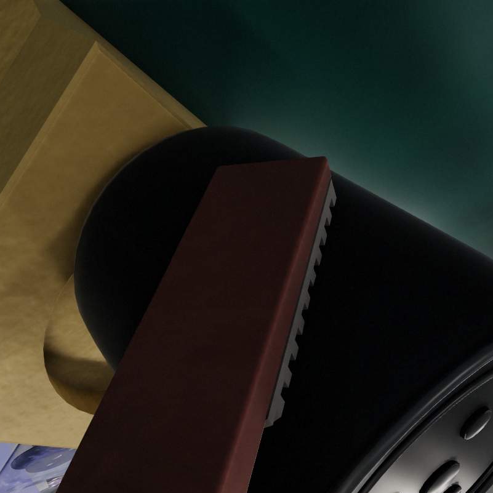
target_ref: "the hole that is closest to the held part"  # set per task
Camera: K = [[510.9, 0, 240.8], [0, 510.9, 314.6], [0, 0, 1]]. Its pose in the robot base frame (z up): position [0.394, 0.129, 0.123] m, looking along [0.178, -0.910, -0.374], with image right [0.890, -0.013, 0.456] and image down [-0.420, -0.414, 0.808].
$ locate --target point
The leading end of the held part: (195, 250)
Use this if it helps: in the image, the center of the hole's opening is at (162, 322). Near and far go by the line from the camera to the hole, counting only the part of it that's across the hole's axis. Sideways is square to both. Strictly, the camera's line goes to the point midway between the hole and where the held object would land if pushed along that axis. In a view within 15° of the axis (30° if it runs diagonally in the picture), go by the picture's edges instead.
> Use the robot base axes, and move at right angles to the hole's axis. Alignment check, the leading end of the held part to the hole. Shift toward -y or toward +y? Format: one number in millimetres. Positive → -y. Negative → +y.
19
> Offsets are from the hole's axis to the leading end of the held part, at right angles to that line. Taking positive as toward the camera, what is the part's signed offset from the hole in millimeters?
+15 mm
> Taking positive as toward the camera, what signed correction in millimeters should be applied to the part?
-15 mm
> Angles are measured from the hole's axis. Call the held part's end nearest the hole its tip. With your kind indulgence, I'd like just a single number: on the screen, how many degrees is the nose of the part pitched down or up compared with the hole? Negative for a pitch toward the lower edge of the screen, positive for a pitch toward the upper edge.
+3°
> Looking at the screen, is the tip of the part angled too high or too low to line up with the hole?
Too high
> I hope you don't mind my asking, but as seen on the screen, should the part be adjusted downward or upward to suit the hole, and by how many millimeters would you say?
Downward, 21 mm
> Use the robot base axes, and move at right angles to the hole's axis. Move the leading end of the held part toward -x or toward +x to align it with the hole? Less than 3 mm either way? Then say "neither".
-x
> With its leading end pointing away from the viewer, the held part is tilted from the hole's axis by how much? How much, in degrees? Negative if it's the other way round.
2
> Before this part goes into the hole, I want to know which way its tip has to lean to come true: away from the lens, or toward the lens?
Toward the lens
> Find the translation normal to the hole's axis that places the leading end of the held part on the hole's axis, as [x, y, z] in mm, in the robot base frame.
[-14.5, -19.2, 10.1]
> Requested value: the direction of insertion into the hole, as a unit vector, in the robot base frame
[-0.21, -0.33, -0.92]
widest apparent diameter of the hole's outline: 243 px
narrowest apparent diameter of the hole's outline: 167 px
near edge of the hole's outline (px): (83, 260)
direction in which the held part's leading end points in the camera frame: [-0.55, -0.54, 0.64]
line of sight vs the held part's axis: 42 degrees
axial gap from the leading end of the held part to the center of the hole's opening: 5 mm
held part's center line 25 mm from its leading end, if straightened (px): (251, 296)
